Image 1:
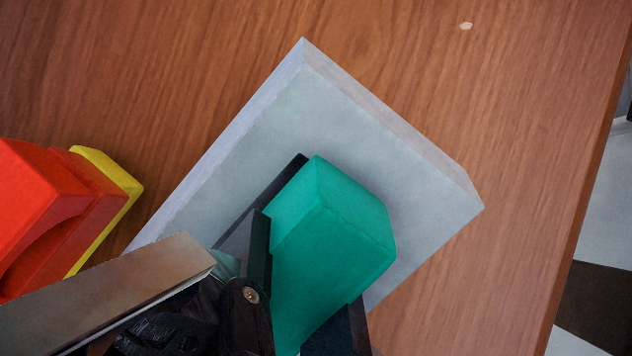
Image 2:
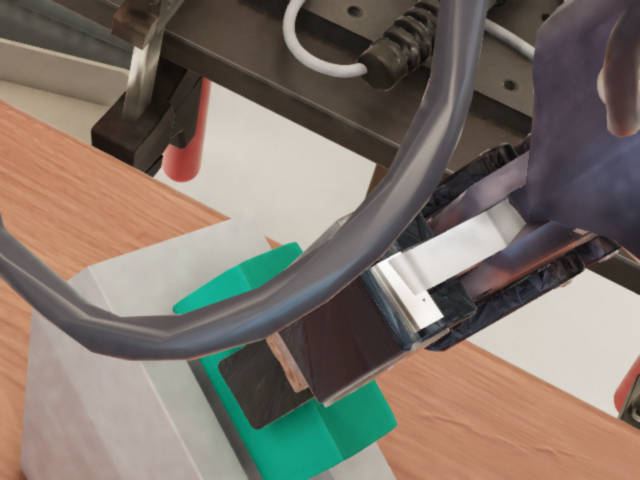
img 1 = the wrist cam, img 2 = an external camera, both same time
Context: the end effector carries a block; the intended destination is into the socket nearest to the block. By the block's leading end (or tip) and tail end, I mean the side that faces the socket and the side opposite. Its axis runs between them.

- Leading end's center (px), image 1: (290, 242)
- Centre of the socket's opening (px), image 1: (275, 247)
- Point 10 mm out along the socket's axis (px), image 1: (274, 266)
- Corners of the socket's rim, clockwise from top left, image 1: (298, 150), (377, 209), (255, 329), (177, 283)
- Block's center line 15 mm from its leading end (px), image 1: (289, 270)
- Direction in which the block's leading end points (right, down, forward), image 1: [-0.02, -0.47, 0.88]
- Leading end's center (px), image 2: (250, 385)
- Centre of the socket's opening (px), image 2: (252, 405)
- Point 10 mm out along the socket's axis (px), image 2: (276, 391)
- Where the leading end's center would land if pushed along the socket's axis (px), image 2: (248, 386)
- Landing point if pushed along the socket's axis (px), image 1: (290, 240)
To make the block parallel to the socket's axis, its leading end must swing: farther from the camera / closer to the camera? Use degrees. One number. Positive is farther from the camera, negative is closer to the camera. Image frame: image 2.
-1
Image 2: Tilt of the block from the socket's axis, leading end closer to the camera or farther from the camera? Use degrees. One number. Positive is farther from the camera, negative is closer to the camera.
1
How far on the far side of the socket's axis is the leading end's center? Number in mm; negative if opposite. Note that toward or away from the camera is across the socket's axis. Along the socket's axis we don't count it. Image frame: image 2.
2
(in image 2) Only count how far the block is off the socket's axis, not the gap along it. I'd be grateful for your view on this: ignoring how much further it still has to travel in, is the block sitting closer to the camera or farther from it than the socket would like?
farther
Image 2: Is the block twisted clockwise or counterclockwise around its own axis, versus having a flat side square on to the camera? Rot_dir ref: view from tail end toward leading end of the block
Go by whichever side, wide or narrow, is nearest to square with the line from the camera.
Clockwise
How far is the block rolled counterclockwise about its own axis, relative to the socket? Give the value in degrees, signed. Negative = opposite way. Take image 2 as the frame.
1
